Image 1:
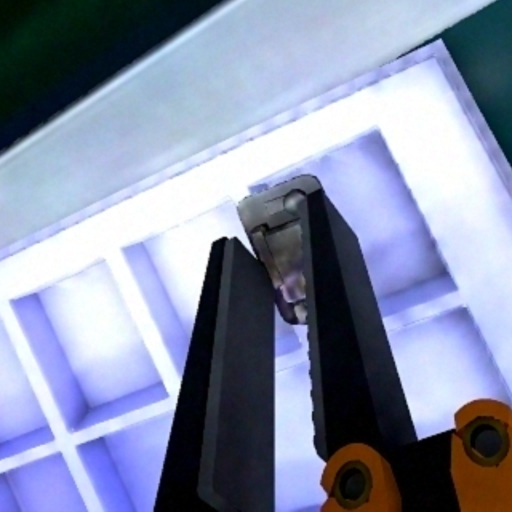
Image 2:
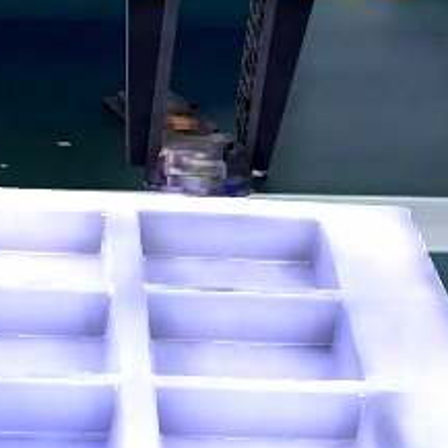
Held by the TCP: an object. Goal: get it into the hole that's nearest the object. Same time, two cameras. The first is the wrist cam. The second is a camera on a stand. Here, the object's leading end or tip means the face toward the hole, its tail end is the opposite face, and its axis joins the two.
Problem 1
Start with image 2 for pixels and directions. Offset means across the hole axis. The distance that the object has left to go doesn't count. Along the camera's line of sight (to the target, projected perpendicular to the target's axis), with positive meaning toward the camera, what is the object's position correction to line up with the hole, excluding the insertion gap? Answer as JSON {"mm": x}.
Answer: {"mm": 5}

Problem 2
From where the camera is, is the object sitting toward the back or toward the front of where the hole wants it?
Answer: back

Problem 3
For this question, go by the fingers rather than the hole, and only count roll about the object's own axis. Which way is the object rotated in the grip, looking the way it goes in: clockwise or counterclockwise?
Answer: clockwise

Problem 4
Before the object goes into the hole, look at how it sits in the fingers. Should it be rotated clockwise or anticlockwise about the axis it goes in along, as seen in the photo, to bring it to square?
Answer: It should be rotated anticlockwise.

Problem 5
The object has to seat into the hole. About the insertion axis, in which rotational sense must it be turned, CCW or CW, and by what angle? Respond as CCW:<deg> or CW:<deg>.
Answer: CCW:4

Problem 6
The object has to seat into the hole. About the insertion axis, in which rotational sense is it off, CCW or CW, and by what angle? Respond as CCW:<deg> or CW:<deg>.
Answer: CW:4

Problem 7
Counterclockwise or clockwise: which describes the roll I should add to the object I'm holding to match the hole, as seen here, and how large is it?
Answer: Counterclockwise, 4°.

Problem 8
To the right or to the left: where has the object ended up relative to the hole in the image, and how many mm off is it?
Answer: To the left, 10 mm
